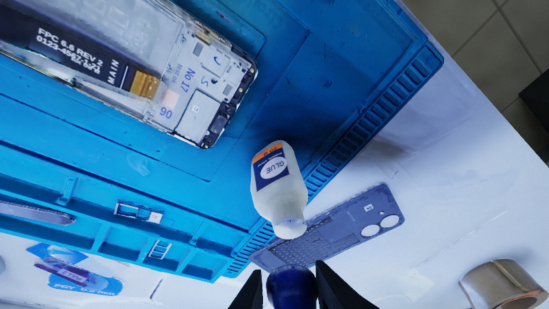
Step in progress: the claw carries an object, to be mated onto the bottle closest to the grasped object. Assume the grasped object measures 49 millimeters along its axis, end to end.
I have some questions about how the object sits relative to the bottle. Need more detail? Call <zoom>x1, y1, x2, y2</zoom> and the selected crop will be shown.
<zoom>230, 159, 380, 309</zoom>
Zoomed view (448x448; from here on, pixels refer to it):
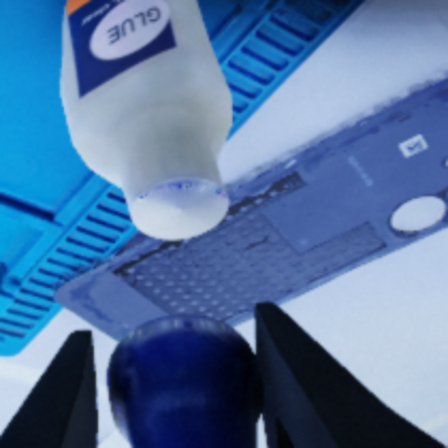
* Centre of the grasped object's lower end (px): (181, 370)
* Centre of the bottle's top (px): (179, 210)
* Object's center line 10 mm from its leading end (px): (191, 429)
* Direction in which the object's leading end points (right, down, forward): [-0.06, -0.25, 0.97]
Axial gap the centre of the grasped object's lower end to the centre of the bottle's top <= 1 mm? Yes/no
No
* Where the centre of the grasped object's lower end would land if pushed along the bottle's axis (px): (159, 231)
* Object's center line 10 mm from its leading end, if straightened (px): (193, 443)
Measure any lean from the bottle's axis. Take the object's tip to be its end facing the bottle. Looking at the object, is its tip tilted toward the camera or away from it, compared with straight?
away
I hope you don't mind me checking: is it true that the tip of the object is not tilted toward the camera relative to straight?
Yes
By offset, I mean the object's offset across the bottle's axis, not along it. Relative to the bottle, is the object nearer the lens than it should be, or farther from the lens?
Farther
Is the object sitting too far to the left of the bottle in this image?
Yes
